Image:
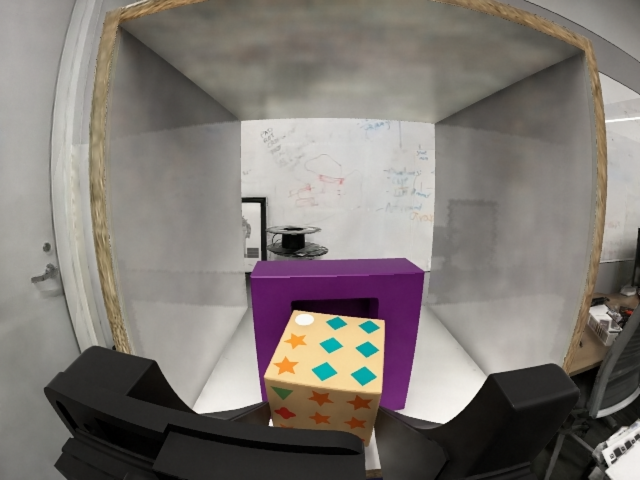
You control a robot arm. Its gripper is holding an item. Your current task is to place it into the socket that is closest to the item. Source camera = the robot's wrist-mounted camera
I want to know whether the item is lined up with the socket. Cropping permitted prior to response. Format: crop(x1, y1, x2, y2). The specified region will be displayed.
crop(240, 260, 430, 450)
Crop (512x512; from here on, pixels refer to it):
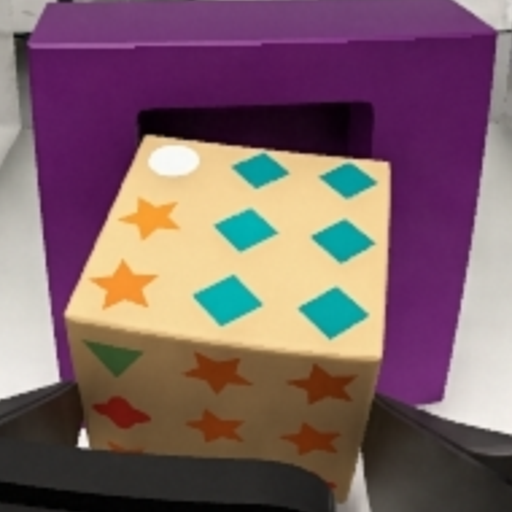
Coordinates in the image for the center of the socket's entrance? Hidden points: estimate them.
(255, 211)
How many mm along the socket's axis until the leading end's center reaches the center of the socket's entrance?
13.3 mm
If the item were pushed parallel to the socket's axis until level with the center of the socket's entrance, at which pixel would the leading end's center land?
(254, 209)
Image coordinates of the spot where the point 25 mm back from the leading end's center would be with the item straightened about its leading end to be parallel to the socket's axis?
(276, 292)
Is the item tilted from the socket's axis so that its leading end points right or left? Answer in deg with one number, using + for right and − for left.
18
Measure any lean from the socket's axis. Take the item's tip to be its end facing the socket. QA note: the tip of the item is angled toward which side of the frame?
Right
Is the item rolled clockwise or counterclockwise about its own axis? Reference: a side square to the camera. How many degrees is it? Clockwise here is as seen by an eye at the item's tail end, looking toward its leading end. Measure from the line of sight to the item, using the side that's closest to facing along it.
counterclockwise, 6°
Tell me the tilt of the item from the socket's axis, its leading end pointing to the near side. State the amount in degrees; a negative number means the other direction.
9
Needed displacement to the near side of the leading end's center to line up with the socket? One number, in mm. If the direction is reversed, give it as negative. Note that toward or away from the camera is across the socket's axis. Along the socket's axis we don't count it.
-0.6
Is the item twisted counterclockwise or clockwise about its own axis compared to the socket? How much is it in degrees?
clockwise, 1°
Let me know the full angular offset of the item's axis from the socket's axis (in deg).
20°
